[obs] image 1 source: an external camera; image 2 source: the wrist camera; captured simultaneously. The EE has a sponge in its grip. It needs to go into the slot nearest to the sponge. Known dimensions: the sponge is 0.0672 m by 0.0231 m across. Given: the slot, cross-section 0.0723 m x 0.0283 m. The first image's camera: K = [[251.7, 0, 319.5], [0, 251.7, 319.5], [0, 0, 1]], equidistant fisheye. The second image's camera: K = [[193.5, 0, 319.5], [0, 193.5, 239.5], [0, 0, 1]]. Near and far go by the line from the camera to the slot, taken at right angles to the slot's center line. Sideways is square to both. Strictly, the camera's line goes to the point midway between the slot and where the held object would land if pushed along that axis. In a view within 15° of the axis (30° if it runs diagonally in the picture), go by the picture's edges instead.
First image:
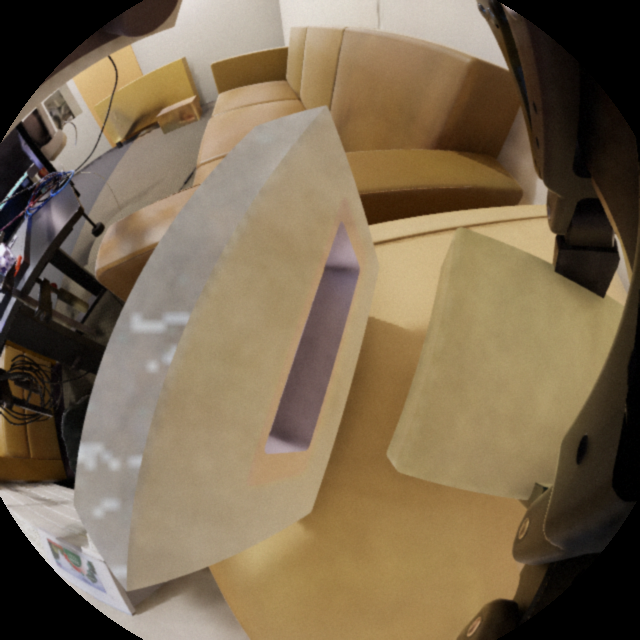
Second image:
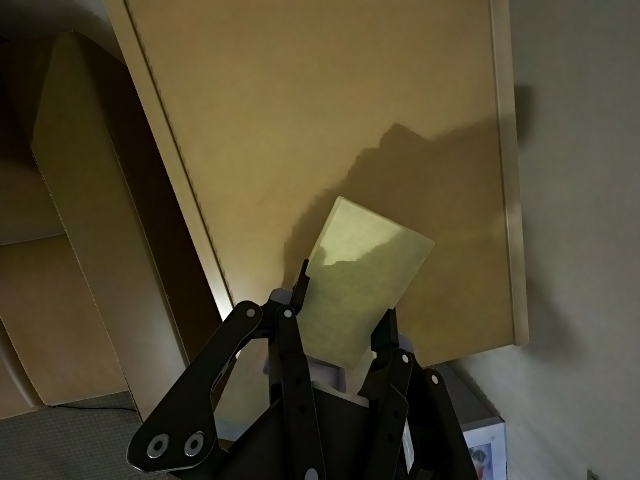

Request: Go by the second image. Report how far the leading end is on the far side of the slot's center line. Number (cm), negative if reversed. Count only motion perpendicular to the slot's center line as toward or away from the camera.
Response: -0.34

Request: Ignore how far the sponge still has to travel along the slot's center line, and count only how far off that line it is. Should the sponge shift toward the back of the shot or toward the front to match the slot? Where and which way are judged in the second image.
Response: Toward the back

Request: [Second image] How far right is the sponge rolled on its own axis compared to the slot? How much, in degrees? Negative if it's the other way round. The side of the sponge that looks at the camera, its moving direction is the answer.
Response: -0.3

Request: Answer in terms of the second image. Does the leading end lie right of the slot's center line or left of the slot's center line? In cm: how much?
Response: 0.22 cm left

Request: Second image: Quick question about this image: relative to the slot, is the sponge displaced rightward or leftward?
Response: It's displaced leftward.

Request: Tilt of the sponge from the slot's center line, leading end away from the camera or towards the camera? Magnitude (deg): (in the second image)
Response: 12.7 degrees towards

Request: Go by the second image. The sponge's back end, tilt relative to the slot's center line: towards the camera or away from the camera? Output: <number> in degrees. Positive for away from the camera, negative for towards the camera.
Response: +12.7
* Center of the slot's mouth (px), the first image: [324, 337]
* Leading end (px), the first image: [429, 339]
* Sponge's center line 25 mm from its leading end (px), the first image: [507, 366]
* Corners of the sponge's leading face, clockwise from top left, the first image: [457, 223], [393, 471], [383, 456], [440, 266]
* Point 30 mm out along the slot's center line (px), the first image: [424, 353]
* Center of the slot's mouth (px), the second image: [306, 366]
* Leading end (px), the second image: [313, 346]
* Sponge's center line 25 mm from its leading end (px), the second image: [327, 322]
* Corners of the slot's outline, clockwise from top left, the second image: [271, 341], [344, 360], [346, 393], [261, 373]
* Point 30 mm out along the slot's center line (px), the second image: [317, 345]
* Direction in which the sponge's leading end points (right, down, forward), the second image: [-0.42, 0.88, 0.24]
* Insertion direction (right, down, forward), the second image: [-0.32, 0.84, 0.43]
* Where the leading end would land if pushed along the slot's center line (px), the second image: [303, 368]
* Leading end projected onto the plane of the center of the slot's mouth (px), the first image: [325, 324]

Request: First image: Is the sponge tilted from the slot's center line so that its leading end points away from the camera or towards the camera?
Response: Towards

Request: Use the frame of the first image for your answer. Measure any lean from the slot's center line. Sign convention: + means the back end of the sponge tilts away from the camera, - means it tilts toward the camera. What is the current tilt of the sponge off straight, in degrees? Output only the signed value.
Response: +8.6

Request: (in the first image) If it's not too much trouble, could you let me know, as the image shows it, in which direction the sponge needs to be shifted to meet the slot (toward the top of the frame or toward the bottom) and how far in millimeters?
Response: Toward the bottom of the frame, 3.9 mm

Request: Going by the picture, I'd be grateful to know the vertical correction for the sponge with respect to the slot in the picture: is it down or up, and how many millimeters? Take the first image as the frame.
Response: Down, 3.9 mm
